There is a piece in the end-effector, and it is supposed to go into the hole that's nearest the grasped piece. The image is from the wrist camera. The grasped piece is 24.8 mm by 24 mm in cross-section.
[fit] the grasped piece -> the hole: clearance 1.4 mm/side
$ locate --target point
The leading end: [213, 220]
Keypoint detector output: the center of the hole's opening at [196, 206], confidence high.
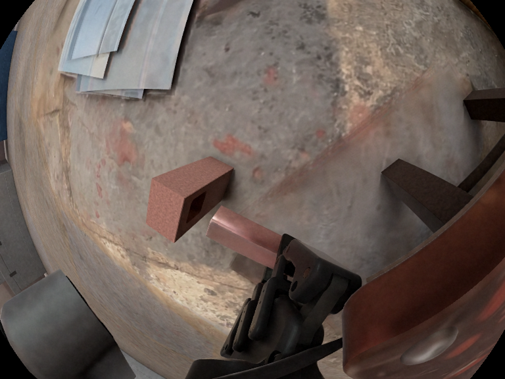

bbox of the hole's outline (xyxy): [185, 190, 207, 224]
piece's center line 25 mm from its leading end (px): [237, 233]
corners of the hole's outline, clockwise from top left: [192, 200], [207, 190], [200, 212], [185, 224]
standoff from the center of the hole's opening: 1.92 cm
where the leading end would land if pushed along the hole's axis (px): [196, 210]
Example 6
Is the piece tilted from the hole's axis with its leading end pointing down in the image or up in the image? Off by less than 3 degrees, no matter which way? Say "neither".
neither
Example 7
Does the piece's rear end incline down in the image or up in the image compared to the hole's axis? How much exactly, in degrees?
0.9 degrees up
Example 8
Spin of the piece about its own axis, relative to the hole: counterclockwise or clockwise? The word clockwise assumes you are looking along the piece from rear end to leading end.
counterclockwise
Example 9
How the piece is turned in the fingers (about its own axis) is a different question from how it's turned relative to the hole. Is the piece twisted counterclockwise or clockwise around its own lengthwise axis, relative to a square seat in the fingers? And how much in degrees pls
11.0 degrees counterclockwise
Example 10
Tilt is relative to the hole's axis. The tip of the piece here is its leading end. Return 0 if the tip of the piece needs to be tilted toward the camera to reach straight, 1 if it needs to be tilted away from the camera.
1
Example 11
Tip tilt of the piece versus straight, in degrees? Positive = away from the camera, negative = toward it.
-4.4°
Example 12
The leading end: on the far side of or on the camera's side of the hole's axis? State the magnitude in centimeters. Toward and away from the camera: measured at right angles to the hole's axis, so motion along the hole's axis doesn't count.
Unclear from this view: somewhere between 0.20 cm to the far side and 1.50 cm to the far side. A closer look or another angle would help.
